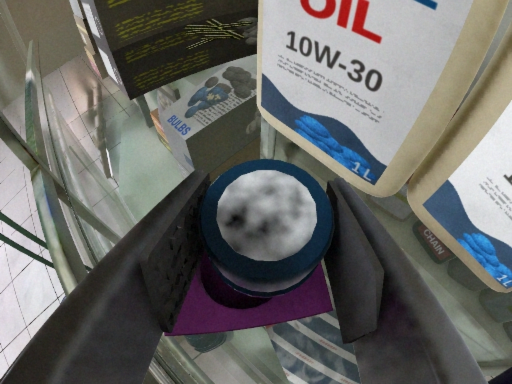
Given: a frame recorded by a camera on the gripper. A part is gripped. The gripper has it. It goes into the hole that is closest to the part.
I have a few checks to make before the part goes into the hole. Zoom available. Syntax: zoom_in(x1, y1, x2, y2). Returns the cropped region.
zoom_in(170, 140, 390, 360)
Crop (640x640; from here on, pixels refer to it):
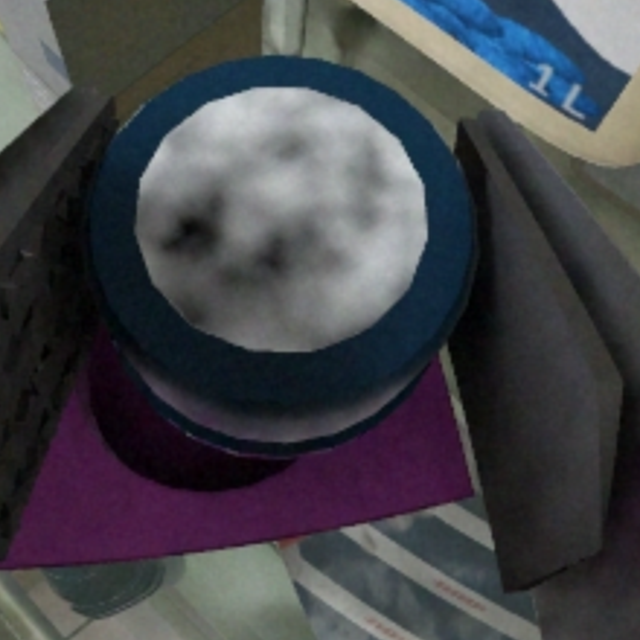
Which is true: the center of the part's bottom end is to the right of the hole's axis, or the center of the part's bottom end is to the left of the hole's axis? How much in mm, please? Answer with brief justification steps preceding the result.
Lower end at (275, 293), hole at (206, 352)
Gap along the axis ≈ 24.5 mm
Pushed straight in, it lands at (270, 346)
Its miss has a component of 64.2 px right
Scale that way ≈ 6.39 px/mm
Offset = 64.2 / 6.39 = 10.0 mm
So: 10.0 mm right
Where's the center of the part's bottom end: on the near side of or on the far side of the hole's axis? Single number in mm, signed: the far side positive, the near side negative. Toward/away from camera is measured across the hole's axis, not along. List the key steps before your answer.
Lower end at (275, 293), hole at (206, 352)
Gap along the axis ≈ 24.5 mm
Pushed straight in, it lands at (270, 346)
Its miss has a component of 3.4 px to the far side
Scale that way ≈ 6.08 px/mm
Offset = 3.4 / 6.08 = 0.6 mm
So: 0.6
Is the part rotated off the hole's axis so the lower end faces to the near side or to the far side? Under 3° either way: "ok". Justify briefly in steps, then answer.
Lower end at (275, 293)
20 mm back along its center line: (280, 230)
If it were straight, that would be at (282, 225)
The difference has a component of 4.7 px to the near side
At about 8.99 px/mm, that's 4.7 / 8.99 = 0.5 mm
Its upper end leans asin(0.5 / 20) = 1° that way, so its lower end points to the far side
So: ok
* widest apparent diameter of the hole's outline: 279 px
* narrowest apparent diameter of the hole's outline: 264 px
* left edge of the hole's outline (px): (68, 355)
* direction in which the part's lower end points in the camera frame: [0.01, 0.50, 0.87]
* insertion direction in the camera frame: [0.00, 0.52, 0.85]
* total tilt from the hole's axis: 2°
